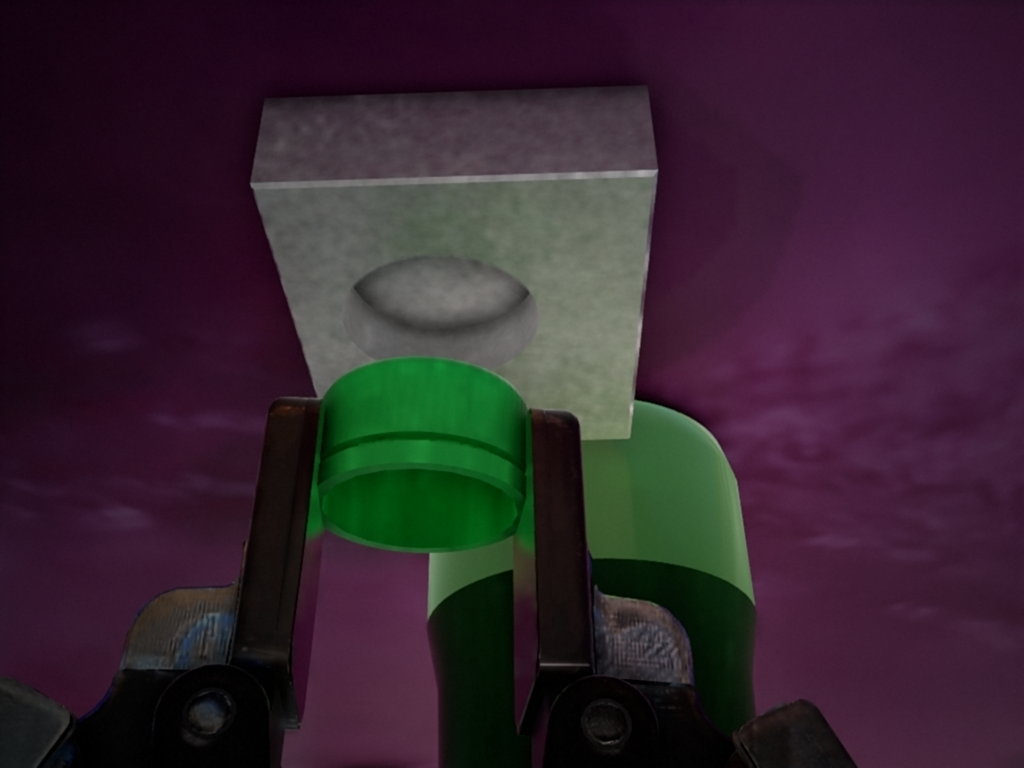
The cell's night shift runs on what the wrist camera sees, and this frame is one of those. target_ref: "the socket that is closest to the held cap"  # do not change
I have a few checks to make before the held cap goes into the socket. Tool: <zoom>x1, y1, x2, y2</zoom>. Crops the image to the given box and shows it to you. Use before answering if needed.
<zoom>120, 90, 610, 580</zoom>
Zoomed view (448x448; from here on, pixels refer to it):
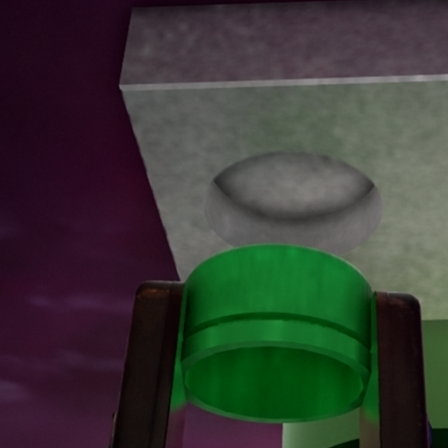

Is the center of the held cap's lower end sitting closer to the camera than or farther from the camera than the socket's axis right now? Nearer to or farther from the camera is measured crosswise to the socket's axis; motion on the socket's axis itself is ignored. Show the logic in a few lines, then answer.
Leading end at (279,287), socket at (293,210)
Gap along the axis ≈ 18.2 mm
Pushed straight in, it lands at (283,195)
Its miss has a component of 14.4 px closer to the camera
Scale that way ≈ 3.77 px/mm
Offset = 14.4 / 3.77 = 3.8 mm
So: closer

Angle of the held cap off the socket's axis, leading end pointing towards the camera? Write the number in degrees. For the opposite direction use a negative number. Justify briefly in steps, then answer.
If it were straight, the held cap would be seen about 56° from end-on
It's seen about 61° from end-on
Its rear end leans 61 - 56 = 5° farther from the camera, so its leading end points closer to the camera
So: 5

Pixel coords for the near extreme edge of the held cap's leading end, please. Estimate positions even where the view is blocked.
(280,238)

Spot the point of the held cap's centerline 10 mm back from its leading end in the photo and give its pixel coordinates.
(276,345)

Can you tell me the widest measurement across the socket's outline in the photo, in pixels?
179

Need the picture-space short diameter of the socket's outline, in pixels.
111

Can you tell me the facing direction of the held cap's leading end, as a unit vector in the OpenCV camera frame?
[0.01, -0.86, 0.51]

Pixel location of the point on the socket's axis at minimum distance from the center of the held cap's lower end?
(290,301)

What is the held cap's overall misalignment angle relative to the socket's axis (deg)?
5
